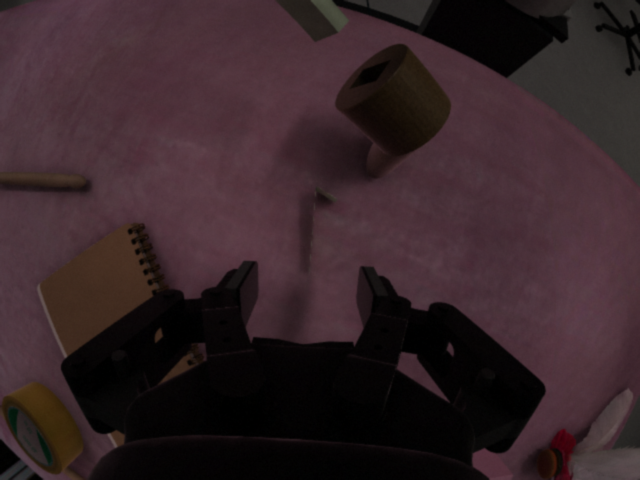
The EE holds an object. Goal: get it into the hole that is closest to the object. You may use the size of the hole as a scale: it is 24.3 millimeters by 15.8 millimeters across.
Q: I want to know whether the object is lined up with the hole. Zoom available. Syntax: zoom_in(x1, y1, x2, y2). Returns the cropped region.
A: zoom_in(260, 0, 430, 170)
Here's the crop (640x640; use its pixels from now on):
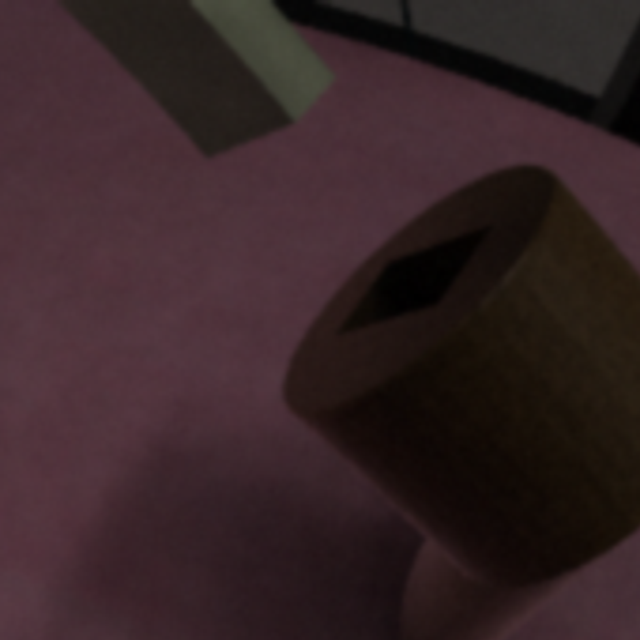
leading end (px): [269, 118]
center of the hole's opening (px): [411, 281]
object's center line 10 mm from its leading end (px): [216, 62]
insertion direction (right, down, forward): [0.73, 0.46, 0.51]

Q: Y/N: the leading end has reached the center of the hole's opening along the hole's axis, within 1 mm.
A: no
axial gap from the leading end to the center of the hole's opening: 29.2 mm
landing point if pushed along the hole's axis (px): [428, 269]
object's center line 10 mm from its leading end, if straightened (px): [210, 67]

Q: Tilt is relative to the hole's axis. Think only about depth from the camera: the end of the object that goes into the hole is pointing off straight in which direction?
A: Away from the camera

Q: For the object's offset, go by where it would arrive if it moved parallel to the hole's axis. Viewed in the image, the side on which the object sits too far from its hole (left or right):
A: Right

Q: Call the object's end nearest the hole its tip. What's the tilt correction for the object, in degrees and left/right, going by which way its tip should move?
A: 5.2° right
